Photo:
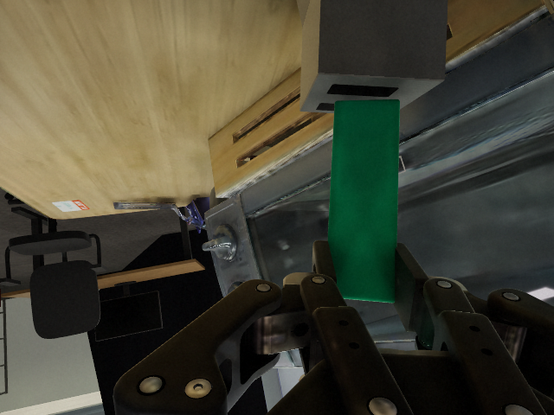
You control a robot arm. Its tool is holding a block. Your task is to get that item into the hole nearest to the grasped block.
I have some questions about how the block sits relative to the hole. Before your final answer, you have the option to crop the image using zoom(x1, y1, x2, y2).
zoom(210, 40, 520, 350)
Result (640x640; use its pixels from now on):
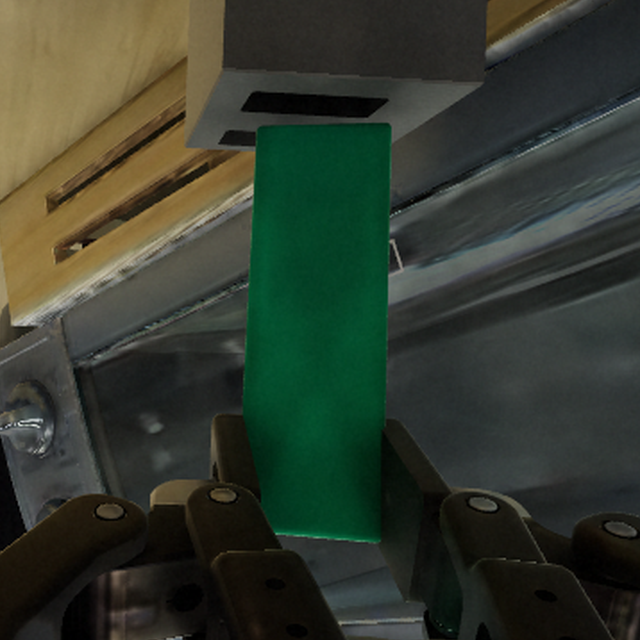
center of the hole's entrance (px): (312, 105)
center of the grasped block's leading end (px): (322, 135)
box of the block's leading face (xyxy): [256, 120, 392, 149]
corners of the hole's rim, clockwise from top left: (252, 91), (391, 98), (366, 118), (239, 111)
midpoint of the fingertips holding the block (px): (301, 456)
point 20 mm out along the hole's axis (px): (309, 193)
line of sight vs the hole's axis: 73°
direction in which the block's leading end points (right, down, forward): [0.07, -0.98, 0.16]
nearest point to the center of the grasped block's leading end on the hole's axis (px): (311, 130)
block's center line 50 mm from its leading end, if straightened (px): (314, 351)
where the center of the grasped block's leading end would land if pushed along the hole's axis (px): (323, 110)
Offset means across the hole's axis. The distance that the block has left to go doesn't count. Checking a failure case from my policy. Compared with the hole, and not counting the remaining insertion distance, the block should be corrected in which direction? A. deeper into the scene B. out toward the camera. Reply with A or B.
B
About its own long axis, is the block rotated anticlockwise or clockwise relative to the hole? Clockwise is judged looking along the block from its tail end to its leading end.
anticlockwise
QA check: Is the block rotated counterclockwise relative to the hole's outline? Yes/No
Yes
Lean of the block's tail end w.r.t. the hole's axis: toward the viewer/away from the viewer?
toward
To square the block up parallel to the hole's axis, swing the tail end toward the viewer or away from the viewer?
away
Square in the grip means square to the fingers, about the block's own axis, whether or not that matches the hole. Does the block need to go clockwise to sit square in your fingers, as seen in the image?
Yes
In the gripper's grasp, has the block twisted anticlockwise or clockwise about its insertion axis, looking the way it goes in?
Anticlockwise
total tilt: 10°
